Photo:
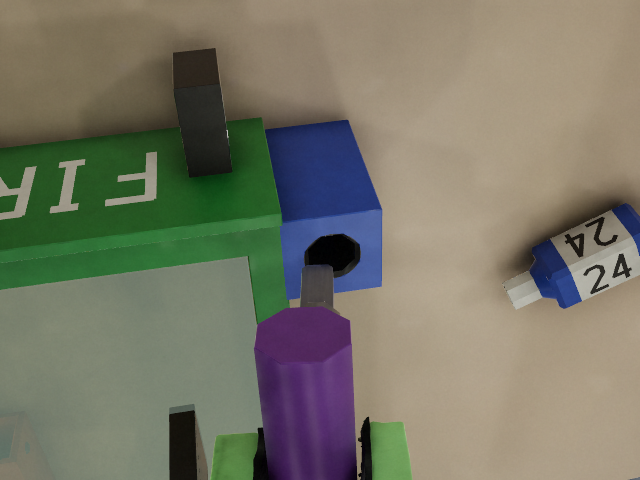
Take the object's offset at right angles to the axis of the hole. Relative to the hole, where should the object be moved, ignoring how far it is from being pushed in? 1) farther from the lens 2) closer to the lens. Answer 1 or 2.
1
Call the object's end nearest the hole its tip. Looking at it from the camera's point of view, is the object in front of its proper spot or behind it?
front
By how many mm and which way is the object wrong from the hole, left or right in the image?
4.9 mm left
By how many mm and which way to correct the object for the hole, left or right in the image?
4.9 mm right
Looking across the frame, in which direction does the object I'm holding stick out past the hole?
To the left.
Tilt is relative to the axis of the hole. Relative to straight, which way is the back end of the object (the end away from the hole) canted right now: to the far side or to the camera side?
Camera side
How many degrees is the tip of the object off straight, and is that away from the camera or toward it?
12°, away from the camera
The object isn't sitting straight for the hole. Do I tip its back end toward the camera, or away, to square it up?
Away
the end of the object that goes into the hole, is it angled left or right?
right
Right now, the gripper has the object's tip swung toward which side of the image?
Right
